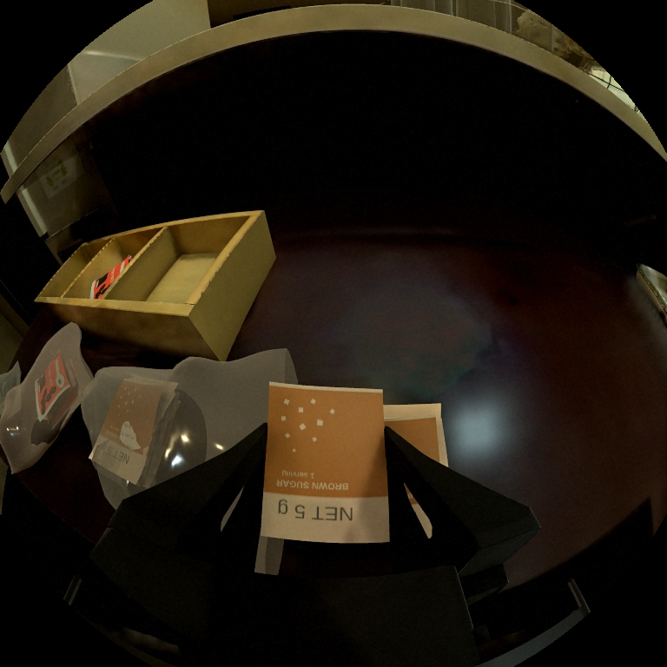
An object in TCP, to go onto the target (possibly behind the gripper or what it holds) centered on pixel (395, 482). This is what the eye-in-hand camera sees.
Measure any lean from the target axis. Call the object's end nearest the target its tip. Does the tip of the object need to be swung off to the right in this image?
Yes.

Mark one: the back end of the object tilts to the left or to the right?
right

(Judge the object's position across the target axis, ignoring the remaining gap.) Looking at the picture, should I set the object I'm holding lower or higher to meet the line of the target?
lower

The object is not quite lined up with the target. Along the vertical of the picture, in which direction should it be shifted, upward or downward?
Downward
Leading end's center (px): (333, 464)
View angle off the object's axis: 5 deg
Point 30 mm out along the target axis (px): (407, 475)
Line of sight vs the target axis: 10 deg
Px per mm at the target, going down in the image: 2.0

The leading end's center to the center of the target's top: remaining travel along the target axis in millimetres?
Unclear from nearly end-on: probably 12 to 26 mm. A side view would settle it.
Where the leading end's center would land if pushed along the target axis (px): (336, 470)
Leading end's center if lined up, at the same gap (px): (403, 477)
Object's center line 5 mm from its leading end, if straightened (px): (332, 462)
